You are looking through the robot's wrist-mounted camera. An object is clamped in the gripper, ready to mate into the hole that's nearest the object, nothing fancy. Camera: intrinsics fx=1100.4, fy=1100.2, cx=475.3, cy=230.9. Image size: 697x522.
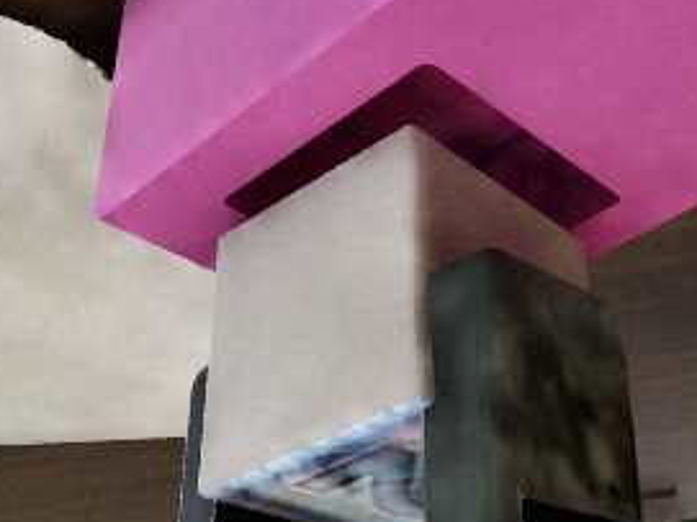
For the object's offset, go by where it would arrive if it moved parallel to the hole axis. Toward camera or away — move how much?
5.2 mm toward the camera.
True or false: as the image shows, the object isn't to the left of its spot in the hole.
False
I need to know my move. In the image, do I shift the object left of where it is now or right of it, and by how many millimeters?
Right of it, 2.5 mm
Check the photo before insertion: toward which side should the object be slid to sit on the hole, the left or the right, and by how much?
The right, 2.5 mm
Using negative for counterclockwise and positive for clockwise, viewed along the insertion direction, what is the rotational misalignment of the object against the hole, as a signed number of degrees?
+2°
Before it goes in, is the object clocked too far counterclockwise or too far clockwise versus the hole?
clockwise
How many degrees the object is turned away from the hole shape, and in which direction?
2° clockwise
